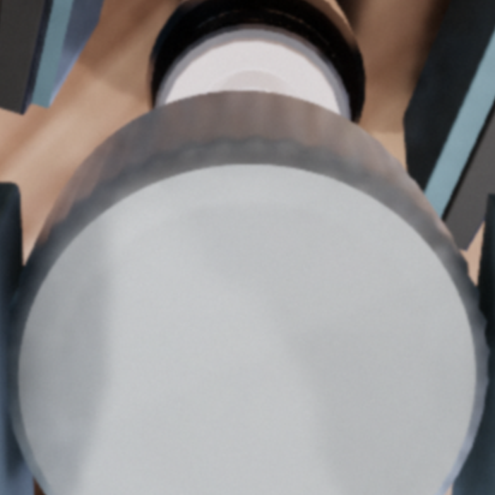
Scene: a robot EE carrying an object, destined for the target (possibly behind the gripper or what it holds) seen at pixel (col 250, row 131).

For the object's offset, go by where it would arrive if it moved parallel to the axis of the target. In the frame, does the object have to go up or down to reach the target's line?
It has to go up in the frame.
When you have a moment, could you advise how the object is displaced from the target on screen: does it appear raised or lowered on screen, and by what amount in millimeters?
Lowered, 4 mm
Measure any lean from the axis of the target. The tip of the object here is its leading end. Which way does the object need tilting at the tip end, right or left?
Right
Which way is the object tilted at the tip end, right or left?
Left
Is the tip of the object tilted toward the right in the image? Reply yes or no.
no
